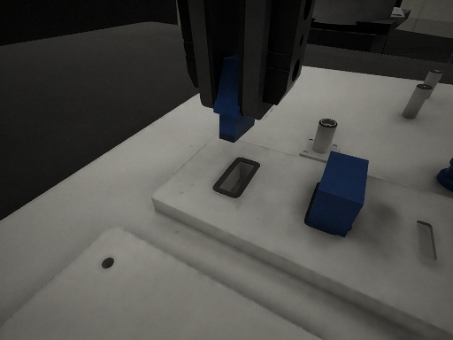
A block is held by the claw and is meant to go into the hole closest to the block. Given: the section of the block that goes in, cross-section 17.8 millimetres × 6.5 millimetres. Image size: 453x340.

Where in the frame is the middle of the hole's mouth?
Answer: [237, 175]

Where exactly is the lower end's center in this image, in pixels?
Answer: [237, 131]

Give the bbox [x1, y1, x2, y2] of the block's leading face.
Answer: [218, 121, 254, 143]

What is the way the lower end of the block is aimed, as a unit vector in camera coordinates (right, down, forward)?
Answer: [-0.04, 0.80, 0.60]

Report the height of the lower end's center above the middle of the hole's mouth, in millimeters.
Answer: 16.1

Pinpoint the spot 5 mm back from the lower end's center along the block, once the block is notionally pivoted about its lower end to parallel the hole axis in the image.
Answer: [237, 119]

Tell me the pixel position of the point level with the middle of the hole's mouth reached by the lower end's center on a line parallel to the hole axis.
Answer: [237, 163]

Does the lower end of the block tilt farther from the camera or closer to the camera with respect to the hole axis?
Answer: Closer

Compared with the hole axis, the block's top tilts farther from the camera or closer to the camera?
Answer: Farther

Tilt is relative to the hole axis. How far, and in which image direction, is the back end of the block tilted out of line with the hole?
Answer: 3° to the right

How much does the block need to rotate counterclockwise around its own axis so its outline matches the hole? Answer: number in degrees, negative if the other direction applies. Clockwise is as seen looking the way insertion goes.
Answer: 1

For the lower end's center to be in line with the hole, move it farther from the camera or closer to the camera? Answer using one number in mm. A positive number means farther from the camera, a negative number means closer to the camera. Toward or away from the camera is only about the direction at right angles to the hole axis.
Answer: -8.2

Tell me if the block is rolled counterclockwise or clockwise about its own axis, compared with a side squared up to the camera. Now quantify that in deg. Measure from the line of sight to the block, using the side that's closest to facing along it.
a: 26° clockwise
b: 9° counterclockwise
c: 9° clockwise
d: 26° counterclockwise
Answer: a
